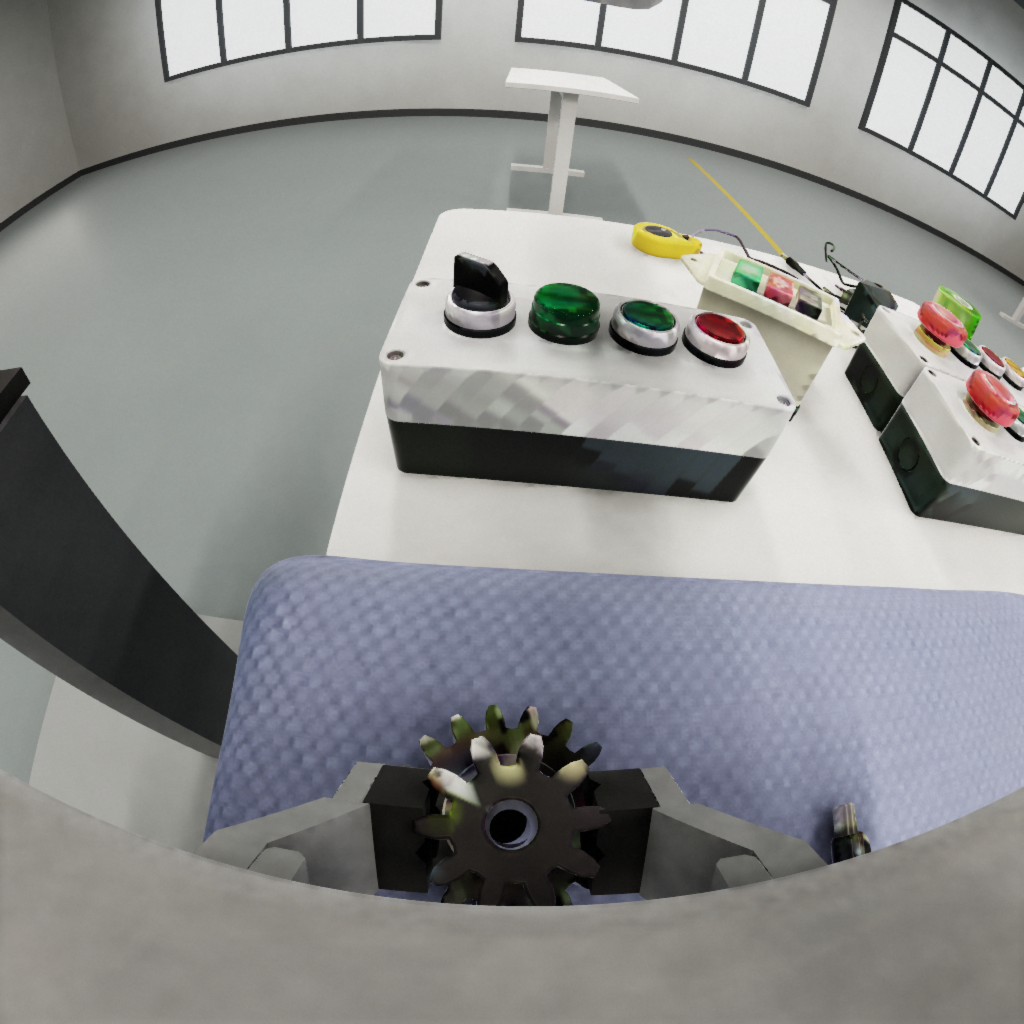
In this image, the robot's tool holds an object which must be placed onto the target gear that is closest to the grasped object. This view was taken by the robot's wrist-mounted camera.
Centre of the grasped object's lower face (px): (509, 828)
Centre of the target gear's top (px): (510, 816)
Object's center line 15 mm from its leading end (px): (510, 826)
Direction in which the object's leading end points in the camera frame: [-0.01, 0.60, 0.80]
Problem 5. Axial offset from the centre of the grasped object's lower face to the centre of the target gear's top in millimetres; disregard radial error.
Can't tell exactly when looking along the axis: about 0 to 10 mm. A side view would settle it.
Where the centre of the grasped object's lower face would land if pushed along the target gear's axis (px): (508, 829)
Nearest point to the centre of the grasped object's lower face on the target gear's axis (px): (511, 815)
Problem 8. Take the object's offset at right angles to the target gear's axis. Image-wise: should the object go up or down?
Up
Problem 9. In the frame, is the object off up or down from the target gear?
down
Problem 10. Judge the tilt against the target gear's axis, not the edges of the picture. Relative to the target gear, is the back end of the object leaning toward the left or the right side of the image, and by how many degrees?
Toward the left side, 4 degrees
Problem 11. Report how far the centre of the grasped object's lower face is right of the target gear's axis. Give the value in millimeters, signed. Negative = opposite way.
-0.3
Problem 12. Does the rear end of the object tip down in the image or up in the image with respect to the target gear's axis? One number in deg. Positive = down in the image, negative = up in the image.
0
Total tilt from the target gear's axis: 4°
